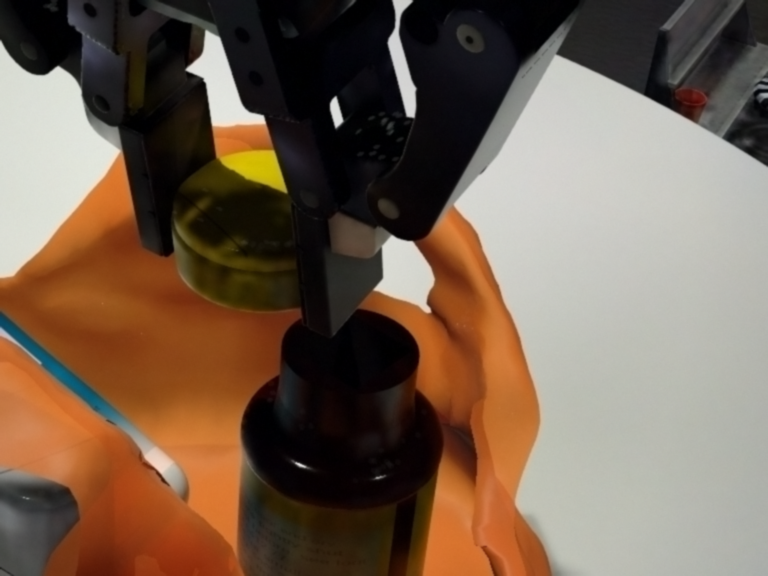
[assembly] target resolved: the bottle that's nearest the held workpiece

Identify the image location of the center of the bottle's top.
[350, 349]

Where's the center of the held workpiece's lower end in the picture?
[266, 254]

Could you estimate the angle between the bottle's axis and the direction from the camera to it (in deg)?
52°

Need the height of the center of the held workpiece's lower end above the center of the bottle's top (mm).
30.0 mm

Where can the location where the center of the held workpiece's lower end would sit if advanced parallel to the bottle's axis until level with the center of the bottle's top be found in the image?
[260, 360]

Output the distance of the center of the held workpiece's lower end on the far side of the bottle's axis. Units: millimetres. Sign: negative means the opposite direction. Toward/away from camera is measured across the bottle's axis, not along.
-6.7

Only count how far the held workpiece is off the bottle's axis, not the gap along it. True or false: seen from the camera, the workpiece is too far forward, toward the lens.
True

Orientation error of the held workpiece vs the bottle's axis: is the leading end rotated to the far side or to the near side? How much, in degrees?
far side, 3°

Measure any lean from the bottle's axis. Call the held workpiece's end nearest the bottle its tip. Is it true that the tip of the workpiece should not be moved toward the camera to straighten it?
No

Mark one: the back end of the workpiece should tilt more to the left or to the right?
right

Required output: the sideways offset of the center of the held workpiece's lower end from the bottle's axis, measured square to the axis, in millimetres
21.9 mm
